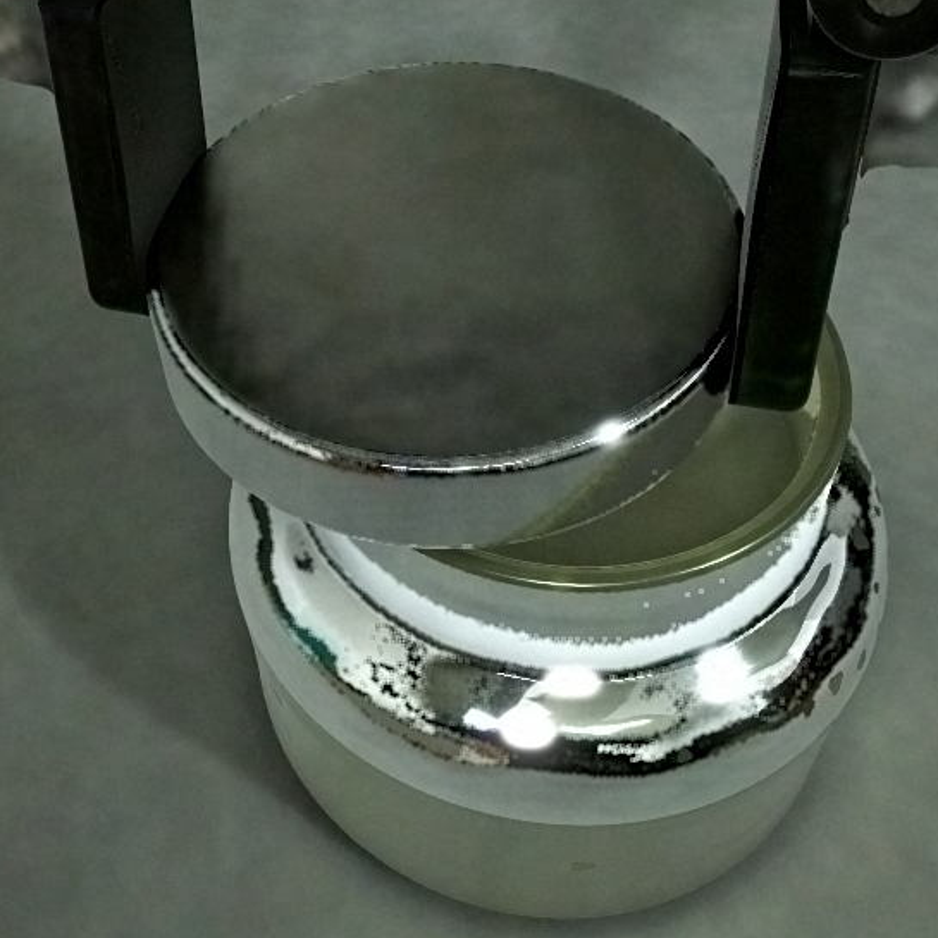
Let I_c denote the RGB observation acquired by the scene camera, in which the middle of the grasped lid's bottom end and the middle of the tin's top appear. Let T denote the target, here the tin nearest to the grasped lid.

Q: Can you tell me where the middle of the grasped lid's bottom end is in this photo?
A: (442, 312)

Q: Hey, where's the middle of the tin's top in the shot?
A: (560, 348)

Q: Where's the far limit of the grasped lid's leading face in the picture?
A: (458, 136)

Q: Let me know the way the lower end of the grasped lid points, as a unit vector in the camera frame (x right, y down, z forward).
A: [0.10, 0.71, 0.70]

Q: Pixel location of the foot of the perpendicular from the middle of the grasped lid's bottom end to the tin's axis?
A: (561, 340)

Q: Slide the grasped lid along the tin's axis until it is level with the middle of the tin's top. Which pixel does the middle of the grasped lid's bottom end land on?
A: (442, 320)

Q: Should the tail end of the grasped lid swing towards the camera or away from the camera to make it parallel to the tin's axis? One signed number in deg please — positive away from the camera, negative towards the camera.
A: 0

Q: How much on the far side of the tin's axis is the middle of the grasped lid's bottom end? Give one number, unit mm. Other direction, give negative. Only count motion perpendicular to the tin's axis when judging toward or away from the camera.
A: 3.4

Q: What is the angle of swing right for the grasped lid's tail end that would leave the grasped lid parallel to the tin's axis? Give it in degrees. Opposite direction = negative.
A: 1

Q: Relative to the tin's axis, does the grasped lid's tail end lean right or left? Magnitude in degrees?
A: Left, 1°

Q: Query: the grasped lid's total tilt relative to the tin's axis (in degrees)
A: 1°
